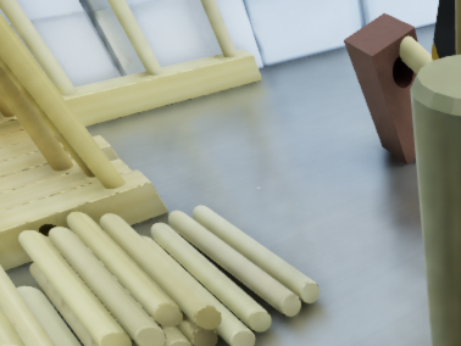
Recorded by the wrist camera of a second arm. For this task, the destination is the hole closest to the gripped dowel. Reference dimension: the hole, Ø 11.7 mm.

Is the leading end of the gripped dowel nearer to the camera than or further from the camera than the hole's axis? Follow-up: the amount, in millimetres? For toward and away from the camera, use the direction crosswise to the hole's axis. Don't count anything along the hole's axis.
3.3 mm nearer
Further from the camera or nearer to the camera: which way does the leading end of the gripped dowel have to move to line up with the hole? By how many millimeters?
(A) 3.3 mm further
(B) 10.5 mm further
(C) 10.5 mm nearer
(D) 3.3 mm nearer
A
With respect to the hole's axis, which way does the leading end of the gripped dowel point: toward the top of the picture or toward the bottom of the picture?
Up
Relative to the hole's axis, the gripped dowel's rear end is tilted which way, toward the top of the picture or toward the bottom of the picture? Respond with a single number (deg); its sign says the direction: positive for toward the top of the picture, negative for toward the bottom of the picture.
-8
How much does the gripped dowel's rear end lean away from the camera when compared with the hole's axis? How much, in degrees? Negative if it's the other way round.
5
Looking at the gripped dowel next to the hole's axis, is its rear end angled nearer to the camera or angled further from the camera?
Further
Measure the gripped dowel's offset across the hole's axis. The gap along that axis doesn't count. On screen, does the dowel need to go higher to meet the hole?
No
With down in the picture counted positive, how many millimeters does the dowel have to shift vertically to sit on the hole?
8.1 mm
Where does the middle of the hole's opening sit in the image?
[403, 72]
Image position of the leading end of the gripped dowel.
[407, 49]
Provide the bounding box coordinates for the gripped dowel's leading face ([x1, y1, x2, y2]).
[398, 35, 415, 62]
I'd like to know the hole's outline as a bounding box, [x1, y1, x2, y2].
[392, 55, 413, 88]
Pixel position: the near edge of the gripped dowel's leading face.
[399, 44]
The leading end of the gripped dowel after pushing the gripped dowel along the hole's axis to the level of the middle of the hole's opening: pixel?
[401, 46]
